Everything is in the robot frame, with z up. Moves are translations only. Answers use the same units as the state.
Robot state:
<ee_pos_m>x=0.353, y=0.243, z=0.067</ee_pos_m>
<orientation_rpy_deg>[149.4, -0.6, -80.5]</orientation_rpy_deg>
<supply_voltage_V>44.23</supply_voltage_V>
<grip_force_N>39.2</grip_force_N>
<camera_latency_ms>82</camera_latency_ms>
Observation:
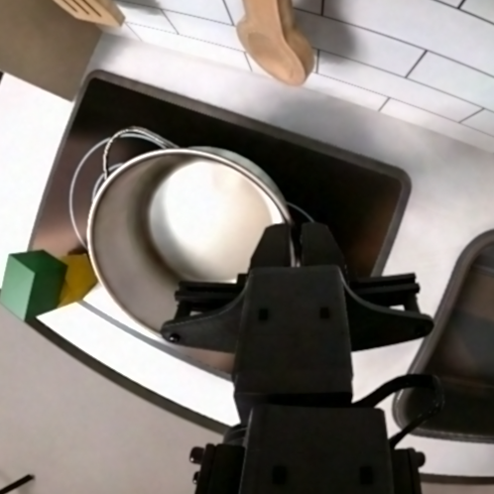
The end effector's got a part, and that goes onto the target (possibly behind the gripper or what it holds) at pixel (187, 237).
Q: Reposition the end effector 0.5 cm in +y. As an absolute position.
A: x=0.353, y=0.248, z=0.067
